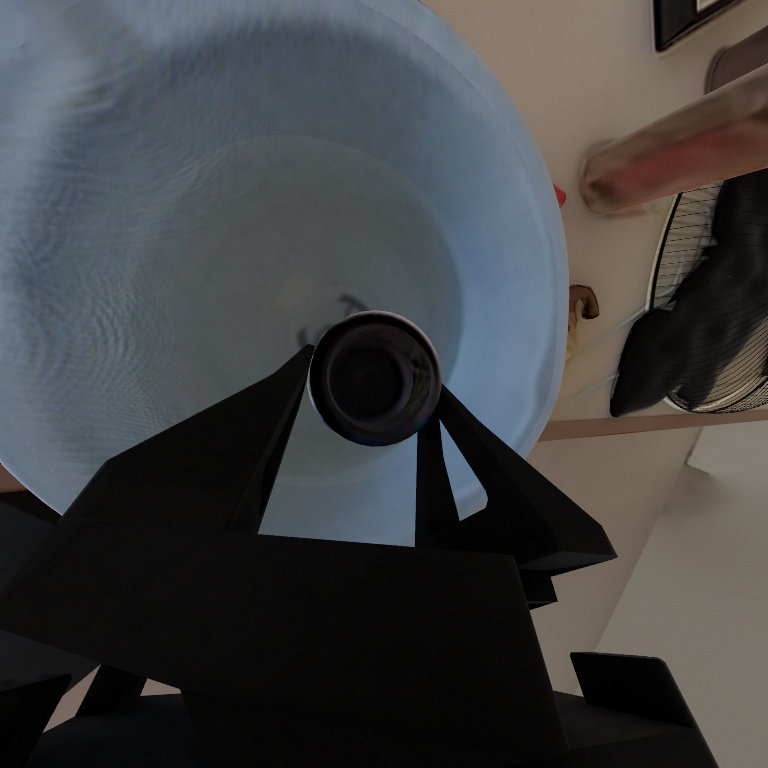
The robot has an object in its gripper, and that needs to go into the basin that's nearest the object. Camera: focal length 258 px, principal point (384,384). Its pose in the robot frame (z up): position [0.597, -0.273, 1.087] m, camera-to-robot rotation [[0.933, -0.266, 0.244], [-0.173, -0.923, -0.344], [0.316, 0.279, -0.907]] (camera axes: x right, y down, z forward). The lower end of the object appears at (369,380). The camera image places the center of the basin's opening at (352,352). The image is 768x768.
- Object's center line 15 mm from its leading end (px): (377,378)
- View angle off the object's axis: 13 degrees
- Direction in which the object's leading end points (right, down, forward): [-0.28, 0.05, 0.96]
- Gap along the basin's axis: 20.4 mm
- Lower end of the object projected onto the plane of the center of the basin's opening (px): (359,370)

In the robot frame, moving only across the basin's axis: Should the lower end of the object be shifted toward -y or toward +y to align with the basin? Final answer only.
+y

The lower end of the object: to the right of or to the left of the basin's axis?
Right

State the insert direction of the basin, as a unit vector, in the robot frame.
[0.00, 0.00, -1.00]

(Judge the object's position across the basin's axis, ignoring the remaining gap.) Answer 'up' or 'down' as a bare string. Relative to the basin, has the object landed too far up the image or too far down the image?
down

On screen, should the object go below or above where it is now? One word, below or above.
above

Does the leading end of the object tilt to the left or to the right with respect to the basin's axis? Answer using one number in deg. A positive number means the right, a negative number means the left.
1

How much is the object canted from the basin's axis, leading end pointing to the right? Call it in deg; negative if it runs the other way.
1

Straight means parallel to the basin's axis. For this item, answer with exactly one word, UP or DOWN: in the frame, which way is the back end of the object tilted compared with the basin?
UP

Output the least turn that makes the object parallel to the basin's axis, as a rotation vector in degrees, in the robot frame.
[19, -2, 0]
